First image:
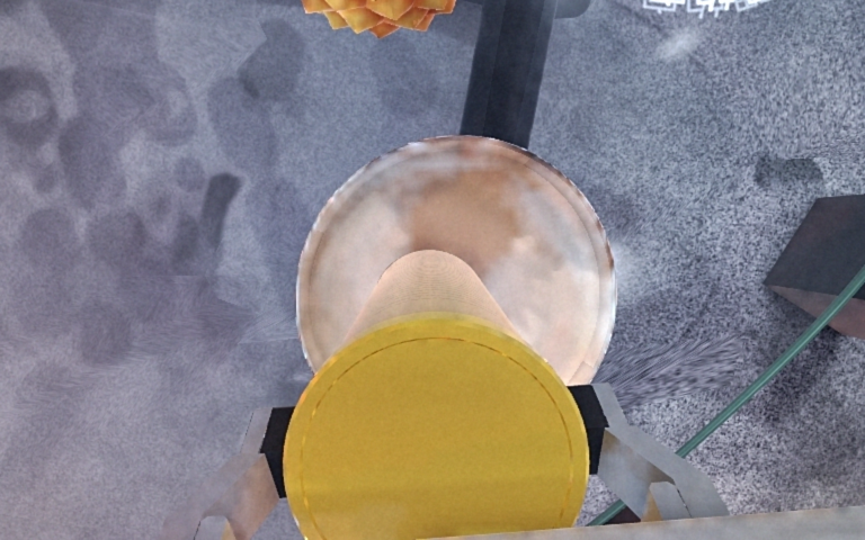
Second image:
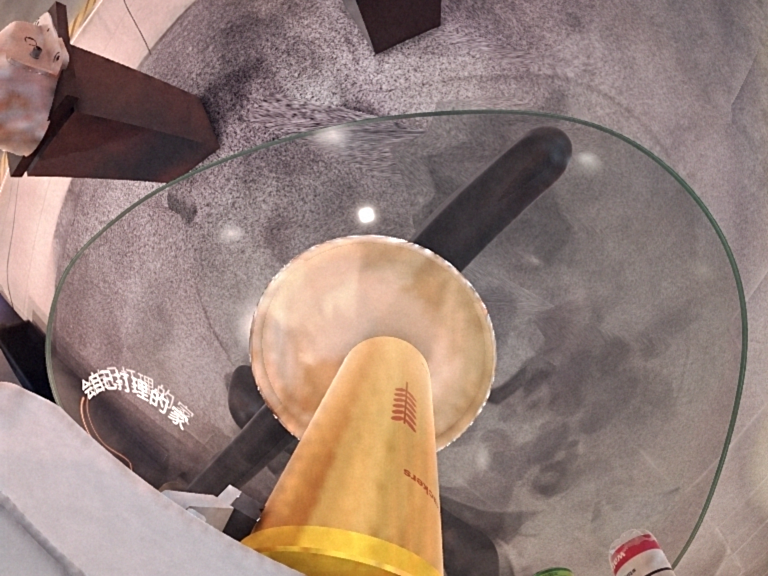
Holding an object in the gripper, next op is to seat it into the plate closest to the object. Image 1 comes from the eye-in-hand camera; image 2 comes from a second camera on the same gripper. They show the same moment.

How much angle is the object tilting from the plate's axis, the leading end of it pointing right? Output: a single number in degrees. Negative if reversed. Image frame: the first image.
1

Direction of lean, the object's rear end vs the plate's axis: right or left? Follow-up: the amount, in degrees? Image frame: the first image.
Left, 1 degree

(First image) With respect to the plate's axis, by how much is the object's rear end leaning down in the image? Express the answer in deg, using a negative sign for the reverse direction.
3

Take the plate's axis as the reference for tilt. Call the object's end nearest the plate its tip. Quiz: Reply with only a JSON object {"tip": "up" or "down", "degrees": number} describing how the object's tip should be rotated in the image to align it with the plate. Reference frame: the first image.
{"tip": "down", "degrees": 3}

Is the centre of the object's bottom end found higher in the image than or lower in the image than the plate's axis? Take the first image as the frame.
Lower
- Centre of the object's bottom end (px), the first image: (429, 305)
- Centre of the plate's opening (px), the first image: (456, 299)
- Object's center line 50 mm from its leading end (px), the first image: (430, 324)
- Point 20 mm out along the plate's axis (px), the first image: (459, 304)
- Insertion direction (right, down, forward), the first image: [-0.03, -0.08, 1.00]
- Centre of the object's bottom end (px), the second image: (385, 377)
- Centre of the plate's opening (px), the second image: (366, 365)
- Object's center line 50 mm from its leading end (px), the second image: (379, 407)
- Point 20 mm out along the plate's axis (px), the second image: (361, 375)
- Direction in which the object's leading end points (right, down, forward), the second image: [0.08, -0.15, 0.98]
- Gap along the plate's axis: 6.3 mm
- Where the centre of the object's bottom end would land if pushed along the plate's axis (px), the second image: (386, 374)
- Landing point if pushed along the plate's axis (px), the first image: (429, 303)
